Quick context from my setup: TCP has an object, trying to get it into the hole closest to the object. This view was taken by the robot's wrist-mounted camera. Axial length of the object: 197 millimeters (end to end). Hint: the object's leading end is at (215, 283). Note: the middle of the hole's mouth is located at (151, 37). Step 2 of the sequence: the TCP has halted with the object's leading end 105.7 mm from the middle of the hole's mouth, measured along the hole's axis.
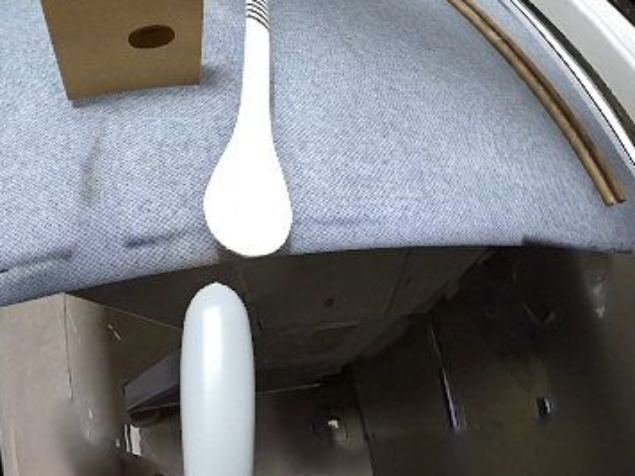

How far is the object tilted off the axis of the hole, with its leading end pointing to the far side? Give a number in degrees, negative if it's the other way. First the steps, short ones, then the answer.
If it were straight, the object would be seen about 64° from end-on
It's seen about 75° from end-on
Its rear end leans 75 - 64 = 11° to the far side, so its leading end points to the near side
Final answer: -11

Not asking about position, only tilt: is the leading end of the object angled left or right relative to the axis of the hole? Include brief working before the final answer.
Leading end at (215, 283)
30 mm back along its center line: (217, 408)
If it were straight, that would be at (234, 405)
The difference has a component of 16.6 px left
At about 4.39 px/mm, that's 16.6 / 4.39 = 3.8 mm
Its rear end leans asin(3.8 / 30) = 7° that way, so its leading end points right
Final answer: Right

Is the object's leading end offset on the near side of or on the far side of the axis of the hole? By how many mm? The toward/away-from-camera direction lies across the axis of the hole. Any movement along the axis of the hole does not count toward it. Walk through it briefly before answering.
Leading end at (215, 283), hole at (151, 37)
Gap along the axis ≈ 105.7 mm
Pushed straight in, it lands at (172, 46)
Its miss has a component of 12.7 px to the far side
Scale that way ≈ 2.07 px/mm
Offset = 12.7 / 2.07 = 6.1 mm
Final answer: Far side, 6.1 mm
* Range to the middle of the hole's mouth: 17.3 cm
